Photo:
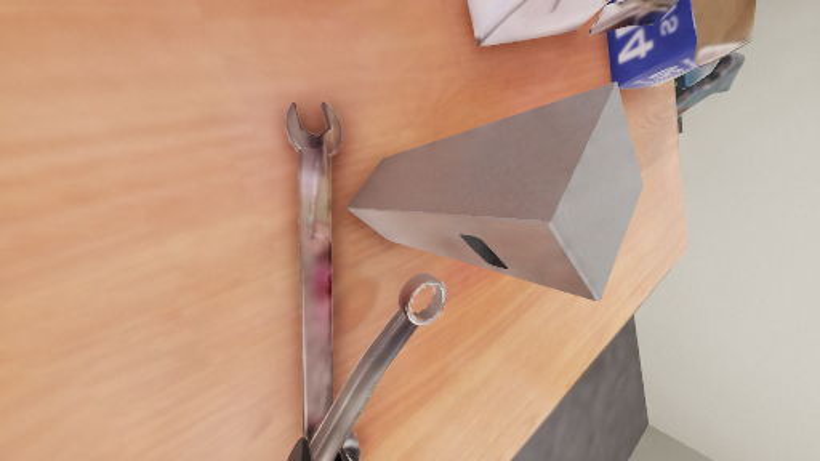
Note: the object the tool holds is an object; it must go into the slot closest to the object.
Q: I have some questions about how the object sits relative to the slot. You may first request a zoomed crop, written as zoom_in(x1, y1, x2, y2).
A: zoom_in(270, 131, 600, 461)
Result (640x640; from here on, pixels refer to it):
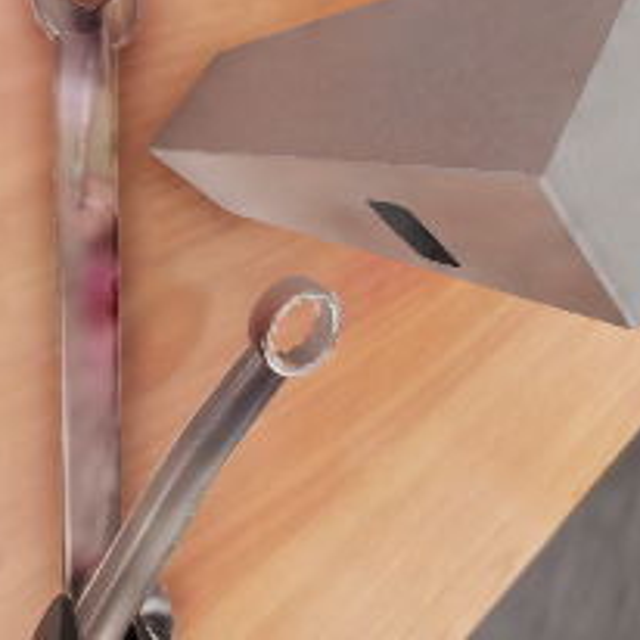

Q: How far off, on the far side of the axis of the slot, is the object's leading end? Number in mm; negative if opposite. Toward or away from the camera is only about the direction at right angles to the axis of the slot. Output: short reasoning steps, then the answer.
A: Leading end at (321, 284), slot at (414, 234)
Gap along the axis ≈ 11.5 mm
Pushed straight in, it lands at (358, 218)
Its miss has a component of 12.1 px farther from the camera
Scale that way ≈ 2.05 px/mm
Offset = 12.1 / 2.05 = 5.9 mm
=> 5.9

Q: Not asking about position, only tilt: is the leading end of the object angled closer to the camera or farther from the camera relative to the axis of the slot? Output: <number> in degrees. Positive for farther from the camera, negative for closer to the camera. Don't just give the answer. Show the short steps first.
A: If it were straight, the object would be seen about 83° from end-on
It's seen about 89° from end-on
Its rear end leans 89 - 83 = 6° farther from the camera, so its leading end points closer to the camera
=> -6

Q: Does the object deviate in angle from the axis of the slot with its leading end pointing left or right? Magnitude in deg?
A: right, 1°

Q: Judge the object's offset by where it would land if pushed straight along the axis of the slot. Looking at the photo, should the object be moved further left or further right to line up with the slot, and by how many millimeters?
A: Further right, 7.9 mm

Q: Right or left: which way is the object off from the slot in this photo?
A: It's off to the left.

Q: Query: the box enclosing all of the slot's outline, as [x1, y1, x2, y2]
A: [361, 198, 465, 269]

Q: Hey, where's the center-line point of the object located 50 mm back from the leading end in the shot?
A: (131, 611)

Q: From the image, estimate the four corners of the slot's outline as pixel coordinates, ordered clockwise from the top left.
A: (361, 198), (405, 205), (465, 269), (421, 257)

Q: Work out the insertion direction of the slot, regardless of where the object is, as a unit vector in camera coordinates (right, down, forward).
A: [0.52, -0.82, 0.24]

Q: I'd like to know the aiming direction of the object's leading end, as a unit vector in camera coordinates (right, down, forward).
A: [0.52, -0.84, 0.13]
